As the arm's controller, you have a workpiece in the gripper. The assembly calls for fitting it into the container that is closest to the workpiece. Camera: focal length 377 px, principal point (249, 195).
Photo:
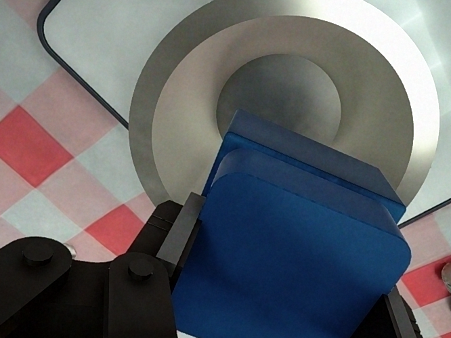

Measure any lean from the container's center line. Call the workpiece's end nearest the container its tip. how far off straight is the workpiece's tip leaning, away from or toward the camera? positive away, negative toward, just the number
+10°
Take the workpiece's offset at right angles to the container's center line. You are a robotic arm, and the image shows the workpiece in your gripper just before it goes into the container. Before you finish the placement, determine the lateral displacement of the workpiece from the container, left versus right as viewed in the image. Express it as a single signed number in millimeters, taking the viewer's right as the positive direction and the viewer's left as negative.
-2 mm
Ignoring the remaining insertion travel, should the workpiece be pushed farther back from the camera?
No.
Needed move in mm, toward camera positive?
15 mm
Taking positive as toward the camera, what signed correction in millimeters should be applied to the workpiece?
+15 mm
